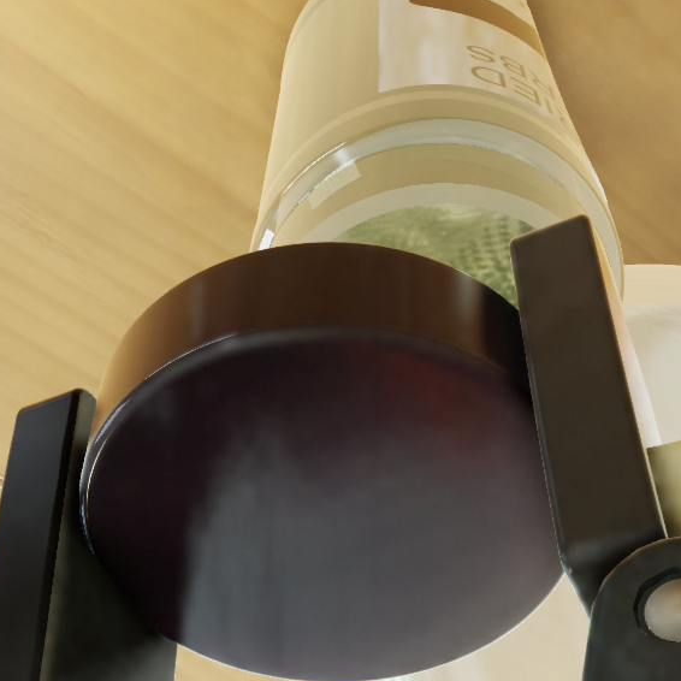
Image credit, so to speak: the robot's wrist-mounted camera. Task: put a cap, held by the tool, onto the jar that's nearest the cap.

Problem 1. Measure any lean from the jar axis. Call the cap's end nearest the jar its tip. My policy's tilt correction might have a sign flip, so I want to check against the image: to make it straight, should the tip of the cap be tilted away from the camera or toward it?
The tip should be tilted away from the camera.
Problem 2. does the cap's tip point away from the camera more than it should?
no
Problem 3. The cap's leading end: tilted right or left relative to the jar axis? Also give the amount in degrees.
1° left
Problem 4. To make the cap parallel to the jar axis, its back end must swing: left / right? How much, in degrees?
1° left
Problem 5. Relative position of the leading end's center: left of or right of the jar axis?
left
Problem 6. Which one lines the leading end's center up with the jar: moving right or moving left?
right
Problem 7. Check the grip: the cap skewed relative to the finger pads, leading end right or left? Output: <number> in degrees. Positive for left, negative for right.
-1
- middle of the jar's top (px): (437, 359)
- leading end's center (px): (332, 439)
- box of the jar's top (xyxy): [250, 182, 627, 509]
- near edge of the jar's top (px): (440, 182)
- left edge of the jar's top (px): (249, 362)
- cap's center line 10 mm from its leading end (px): (330, 515)
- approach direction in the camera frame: [0.04, -0.59, 0.81]
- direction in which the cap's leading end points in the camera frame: [0.02, -0.69, 0.73]
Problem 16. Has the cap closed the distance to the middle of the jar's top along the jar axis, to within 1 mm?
no
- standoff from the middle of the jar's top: 1.5 cm
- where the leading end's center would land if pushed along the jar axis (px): (336, 358)
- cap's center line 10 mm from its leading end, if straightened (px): (329, 503)
